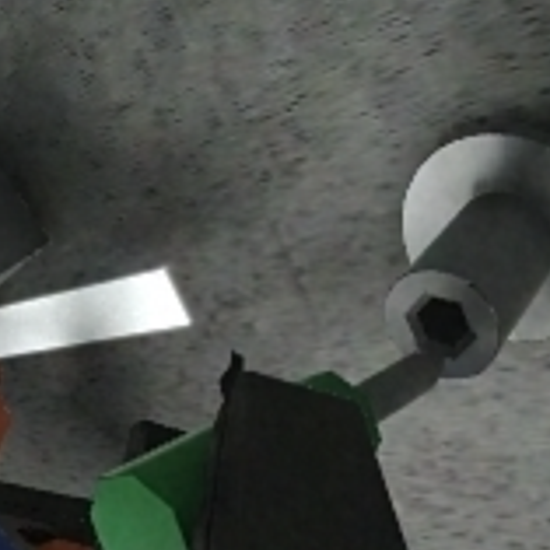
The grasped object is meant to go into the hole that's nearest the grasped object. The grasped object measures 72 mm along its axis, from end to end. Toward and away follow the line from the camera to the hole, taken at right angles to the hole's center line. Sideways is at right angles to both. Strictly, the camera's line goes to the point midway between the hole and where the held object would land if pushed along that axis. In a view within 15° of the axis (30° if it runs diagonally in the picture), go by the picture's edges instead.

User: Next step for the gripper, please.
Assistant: Swing the grasped object's back end 12° to the right and 7° further from the camera, pivoting on its leading end. Shift the grasped object 3.4 mm to the left and 2.3 mm nearer to the camera. Then guide it straight in.
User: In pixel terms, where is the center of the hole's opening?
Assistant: (440, 326)
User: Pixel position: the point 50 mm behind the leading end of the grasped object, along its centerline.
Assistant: (254, 470)
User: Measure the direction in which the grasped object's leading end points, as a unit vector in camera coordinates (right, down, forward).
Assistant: [0.63, -0.21, 0.75]
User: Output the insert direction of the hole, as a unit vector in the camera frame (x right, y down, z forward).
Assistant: [0.53, -0.43, 0.73]
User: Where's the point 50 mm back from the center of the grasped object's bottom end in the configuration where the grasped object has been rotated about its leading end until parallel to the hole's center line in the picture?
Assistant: (292, 547)
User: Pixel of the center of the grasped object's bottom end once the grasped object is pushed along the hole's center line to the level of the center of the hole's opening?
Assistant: (449, 346)
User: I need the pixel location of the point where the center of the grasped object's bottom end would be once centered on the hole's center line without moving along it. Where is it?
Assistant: (430, 339)
